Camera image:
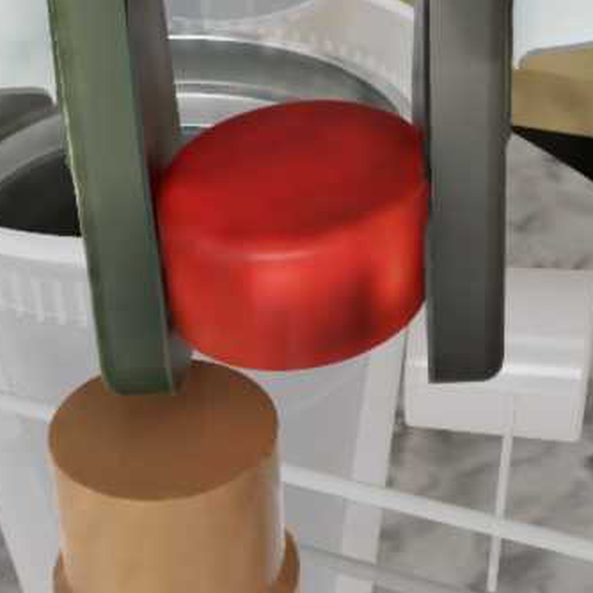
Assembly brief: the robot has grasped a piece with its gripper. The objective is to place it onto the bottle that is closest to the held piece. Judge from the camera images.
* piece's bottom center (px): (298, 288)
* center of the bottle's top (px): (161, 425)
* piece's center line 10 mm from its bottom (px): (288, 189)
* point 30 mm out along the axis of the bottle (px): (129, 128)
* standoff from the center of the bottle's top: 11.7 mm
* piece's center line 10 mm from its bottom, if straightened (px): (296, 188)
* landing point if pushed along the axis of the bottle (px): (301, 392)
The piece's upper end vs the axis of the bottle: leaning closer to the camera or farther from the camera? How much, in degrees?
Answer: 0.3 deg closer
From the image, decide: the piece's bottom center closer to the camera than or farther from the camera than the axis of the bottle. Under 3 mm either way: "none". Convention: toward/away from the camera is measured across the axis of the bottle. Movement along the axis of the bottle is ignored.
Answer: farther
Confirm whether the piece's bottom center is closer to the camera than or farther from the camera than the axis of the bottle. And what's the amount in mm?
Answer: 3.7 mm farther
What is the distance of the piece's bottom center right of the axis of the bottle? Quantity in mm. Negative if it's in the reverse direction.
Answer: 13.7
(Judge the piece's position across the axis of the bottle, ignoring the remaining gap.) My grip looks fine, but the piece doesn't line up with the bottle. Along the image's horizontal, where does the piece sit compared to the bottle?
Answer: To the right of it.
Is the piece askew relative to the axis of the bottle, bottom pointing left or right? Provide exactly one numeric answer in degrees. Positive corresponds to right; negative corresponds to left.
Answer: 4.0
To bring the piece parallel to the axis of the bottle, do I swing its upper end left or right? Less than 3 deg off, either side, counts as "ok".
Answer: right
